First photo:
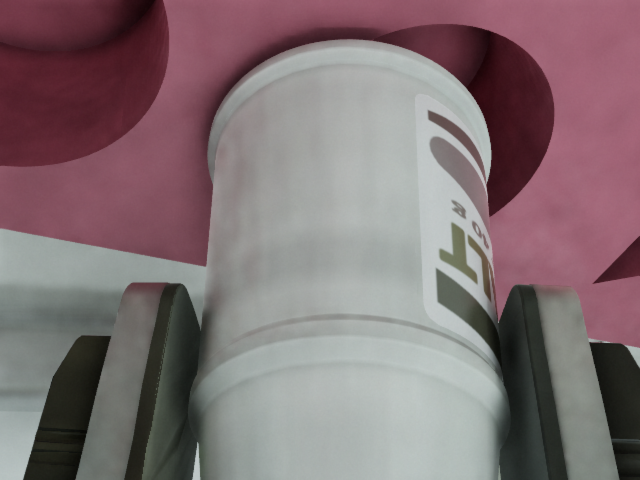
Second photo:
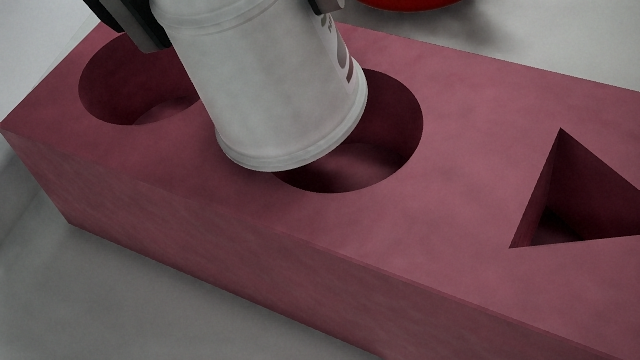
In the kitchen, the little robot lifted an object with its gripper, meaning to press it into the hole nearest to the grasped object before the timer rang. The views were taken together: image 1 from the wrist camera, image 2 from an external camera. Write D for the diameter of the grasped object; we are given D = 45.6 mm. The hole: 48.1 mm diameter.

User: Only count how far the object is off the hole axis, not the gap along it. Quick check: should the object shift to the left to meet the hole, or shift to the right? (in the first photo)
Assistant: It should shift to the right.
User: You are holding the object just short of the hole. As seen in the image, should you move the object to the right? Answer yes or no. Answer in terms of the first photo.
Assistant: Yes
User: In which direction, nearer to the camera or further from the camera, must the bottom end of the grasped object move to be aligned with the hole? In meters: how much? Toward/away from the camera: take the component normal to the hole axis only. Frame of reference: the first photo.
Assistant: 0.0068 m further
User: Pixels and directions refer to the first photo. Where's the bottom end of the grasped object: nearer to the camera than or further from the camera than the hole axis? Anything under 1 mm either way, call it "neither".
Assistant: Nearer
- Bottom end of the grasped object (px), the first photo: (348, 161)
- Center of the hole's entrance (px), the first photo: (417, 151)
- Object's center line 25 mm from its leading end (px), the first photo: (345, 276)
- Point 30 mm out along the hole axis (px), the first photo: (465, 279)
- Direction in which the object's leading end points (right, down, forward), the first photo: [0.04, -0.72, 0.69]
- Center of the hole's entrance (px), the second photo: (338, 125)
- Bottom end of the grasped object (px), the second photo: (291, 108)
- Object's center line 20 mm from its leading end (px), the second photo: (265, 58)
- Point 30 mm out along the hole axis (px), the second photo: (323, 45)
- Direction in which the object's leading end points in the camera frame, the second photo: [0.31, 0.58, 0.75]
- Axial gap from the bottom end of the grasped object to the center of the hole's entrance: 0.0048 m
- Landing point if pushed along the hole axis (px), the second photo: (294, 119)
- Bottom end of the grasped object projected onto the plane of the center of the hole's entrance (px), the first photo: (343, 143)
